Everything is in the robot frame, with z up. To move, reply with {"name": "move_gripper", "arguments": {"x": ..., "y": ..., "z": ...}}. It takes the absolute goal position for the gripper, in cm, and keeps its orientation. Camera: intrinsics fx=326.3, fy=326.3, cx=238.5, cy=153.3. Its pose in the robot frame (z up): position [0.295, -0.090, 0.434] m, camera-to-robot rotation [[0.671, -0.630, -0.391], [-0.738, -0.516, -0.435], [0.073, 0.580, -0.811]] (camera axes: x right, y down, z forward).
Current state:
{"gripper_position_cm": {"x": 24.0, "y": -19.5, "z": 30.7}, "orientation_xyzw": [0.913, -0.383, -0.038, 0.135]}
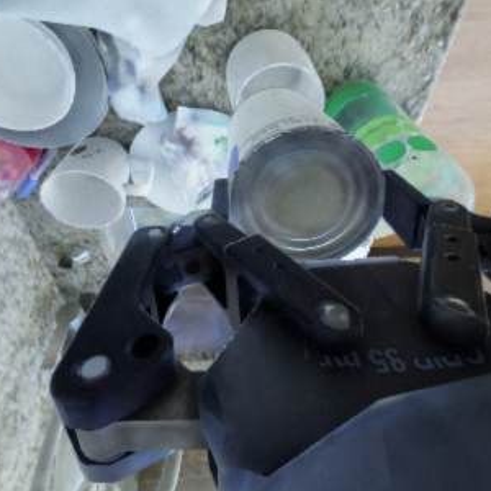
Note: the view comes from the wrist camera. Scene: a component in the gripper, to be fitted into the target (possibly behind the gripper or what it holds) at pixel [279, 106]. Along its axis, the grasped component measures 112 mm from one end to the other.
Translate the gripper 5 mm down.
{"name": "move_gripper", "arguments": {"x": 24.0, "y": -19.5, "z": 30.2}}
